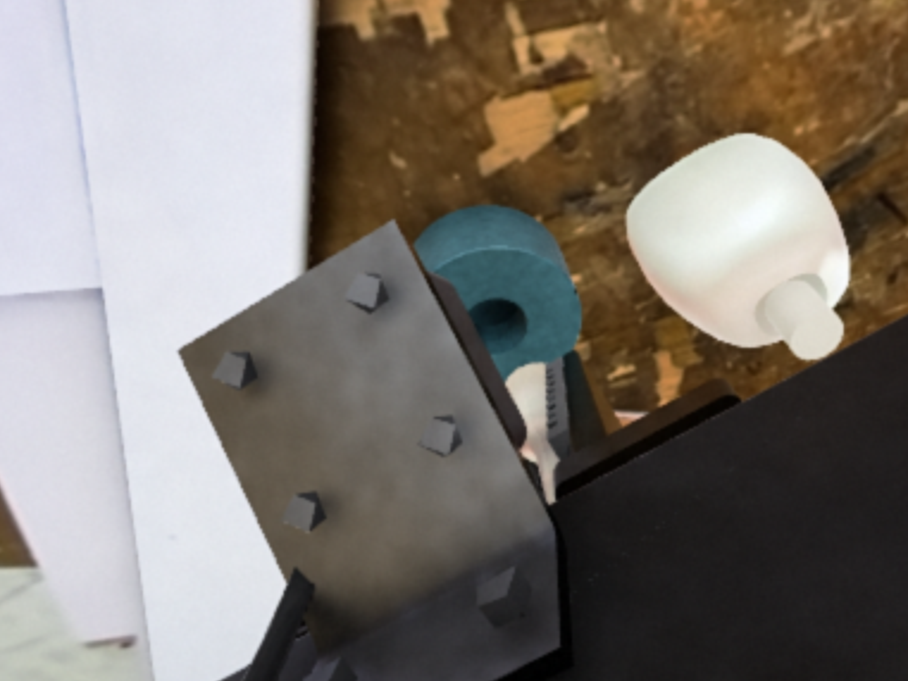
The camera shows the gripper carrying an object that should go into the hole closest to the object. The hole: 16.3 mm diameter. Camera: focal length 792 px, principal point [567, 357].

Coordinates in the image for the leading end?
[535, 389]

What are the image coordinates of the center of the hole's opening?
[495, 327]

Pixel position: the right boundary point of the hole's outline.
[527, 319]

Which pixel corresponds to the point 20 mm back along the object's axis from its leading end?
[549, 448]

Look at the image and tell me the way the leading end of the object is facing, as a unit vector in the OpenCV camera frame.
[-0.17, -0.56, 0.81]

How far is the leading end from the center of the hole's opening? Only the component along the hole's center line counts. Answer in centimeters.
2.9 cm

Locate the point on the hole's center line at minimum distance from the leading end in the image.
[509, 397]

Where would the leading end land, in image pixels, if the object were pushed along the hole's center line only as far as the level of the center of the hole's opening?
[518, 320]

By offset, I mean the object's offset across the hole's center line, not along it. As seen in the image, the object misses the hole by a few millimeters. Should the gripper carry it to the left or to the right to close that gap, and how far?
To the left, 6 mm

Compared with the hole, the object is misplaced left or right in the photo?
Right

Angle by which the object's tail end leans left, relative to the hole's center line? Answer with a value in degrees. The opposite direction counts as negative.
0

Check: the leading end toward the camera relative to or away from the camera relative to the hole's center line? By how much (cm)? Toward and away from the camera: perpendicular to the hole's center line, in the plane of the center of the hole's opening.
Toward, 0.1 cm
